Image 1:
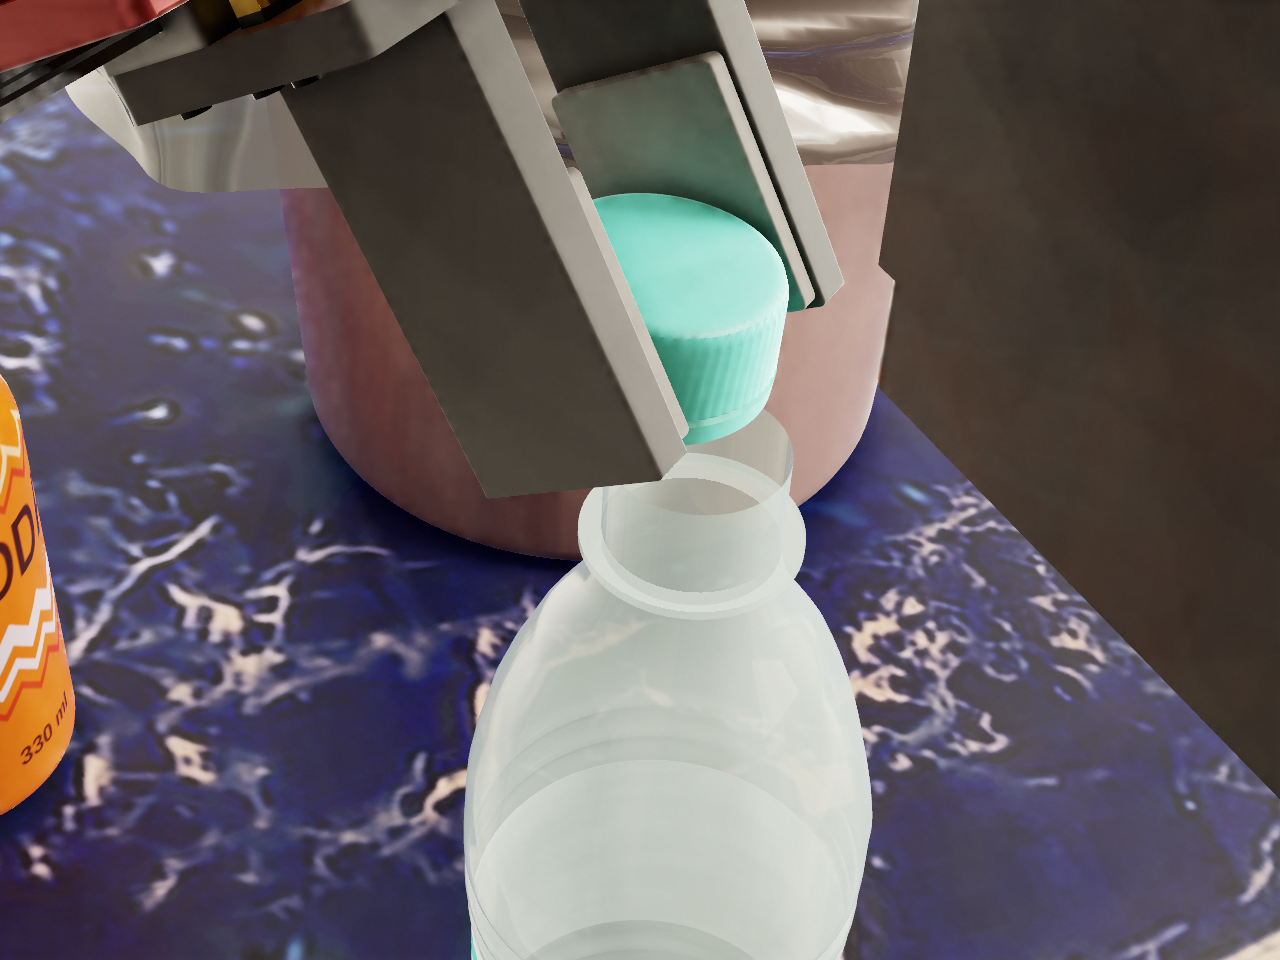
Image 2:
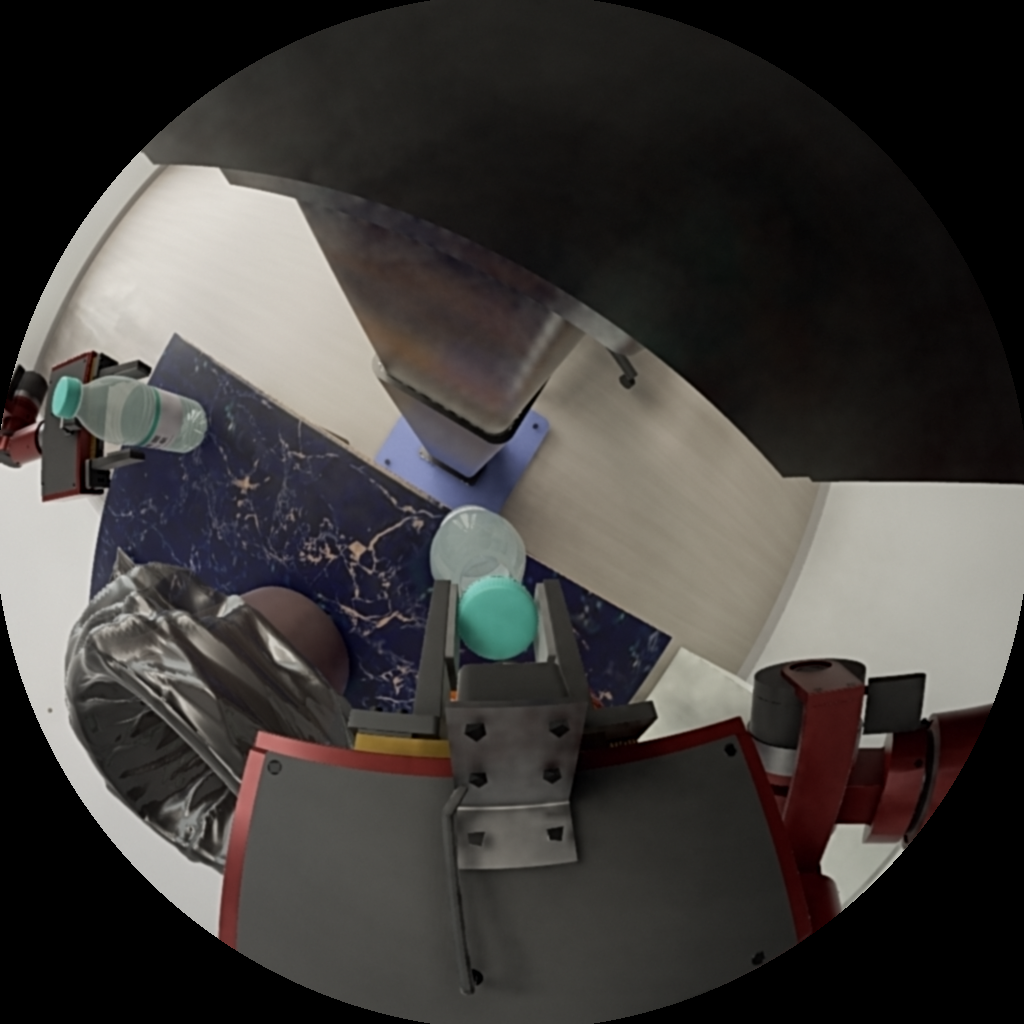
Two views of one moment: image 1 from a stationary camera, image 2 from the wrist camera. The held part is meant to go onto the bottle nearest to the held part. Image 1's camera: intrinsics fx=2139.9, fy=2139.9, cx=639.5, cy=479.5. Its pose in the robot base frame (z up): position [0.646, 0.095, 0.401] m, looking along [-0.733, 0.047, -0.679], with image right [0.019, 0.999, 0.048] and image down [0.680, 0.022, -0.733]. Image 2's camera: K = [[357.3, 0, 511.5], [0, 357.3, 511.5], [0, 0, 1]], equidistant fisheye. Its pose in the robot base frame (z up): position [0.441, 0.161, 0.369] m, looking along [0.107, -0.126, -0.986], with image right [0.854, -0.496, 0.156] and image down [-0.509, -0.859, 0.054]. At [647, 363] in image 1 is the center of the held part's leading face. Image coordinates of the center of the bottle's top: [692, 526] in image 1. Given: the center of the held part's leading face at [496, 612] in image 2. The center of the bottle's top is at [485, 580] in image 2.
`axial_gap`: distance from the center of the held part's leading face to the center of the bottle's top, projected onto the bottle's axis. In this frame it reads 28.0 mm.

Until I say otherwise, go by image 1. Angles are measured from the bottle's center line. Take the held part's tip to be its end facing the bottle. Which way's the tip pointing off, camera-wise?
Toward the camera.
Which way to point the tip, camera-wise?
Away from the camera.
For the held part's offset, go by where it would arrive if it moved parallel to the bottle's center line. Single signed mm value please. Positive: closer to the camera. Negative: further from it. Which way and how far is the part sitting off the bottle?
-1
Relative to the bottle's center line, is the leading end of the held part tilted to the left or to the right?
left
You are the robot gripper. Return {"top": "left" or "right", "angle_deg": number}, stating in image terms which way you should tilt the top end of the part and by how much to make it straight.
{"top": "left", "angle_deg": 5.0}
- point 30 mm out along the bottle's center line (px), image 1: [707, 361]
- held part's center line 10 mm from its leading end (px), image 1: [657, 302]
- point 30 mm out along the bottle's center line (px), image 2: [491, 597]
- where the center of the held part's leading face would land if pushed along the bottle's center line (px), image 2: [490, 594]
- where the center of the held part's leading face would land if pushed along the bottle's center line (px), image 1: [636, 517]
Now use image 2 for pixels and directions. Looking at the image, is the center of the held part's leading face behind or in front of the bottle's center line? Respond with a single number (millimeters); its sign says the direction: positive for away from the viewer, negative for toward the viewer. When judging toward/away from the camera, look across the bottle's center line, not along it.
+8
